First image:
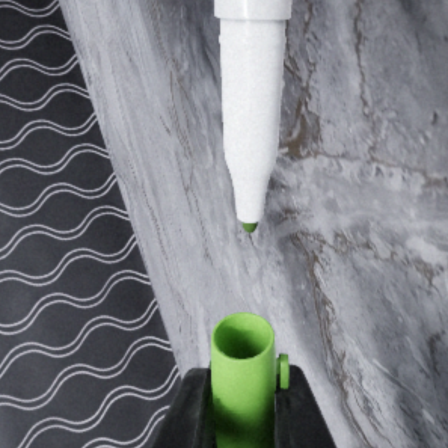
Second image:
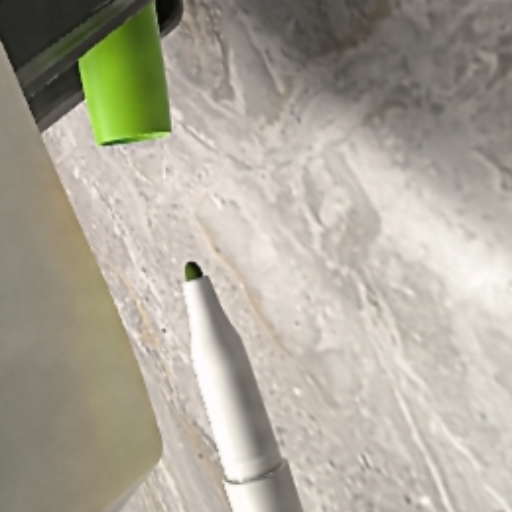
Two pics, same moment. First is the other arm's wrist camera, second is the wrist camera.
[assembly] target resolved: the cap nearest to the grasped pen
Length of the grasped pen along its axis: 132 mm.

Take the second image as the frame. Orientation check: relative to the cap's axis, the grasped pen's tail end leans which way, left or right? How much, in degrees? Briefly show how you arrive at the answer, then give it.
Leading end at (189, 261)
30 mm back along its center line: (250, 454)
If it were straight, that would be at (223, 460)
The difference has a component of 27.8 px right
At about 6.76 px/mm, that's 27.8 / 6.76 = 4.1 mm
Its tail end leans asin(4.1 / 30) = 8° that way, so its leading end points left
=> right, 8 deg

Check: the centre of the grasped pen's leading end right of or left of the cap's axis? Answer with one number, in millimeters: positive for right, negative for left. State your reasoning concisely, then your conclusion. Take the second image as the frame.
Leading end at (189, 261), cap at (134, 139)
Gap along the axis ≈ 18.5 mm
Pushed straight in, it lands at (168, 133)
Its miss has a component of 33.9 px right
Scale that way ≈ 7.0 px/mm
Offset = 33.9 / 7.0 = 4.8 mm
=> 4.8

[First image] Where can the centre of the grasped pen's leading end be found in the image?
(249, 232)

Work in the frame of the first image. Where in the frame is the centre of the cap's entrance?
(242, 335)

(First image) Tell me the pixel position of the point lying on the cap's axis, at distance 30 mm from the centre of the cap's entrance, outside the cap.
(238, 186)

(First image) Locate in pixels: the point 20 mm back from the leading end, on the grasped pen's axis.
(251, 109)

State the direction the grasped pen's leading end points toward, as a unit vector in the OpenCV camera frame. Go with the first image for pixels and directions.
[-0.02, 0.91, 0.41]

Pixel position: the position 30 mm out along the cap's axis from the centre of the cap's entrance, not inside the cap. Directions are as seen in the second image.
(169, 344)

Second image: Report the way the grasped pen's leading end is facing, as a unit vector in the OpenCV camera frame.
[-0.30, -0.95, -0.08]

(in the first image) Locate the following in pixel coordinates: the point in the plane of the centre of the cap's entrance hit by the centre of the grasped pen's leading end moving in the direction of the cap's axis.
(251, 315)

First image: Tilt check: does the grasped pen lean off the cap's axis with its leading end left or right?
left
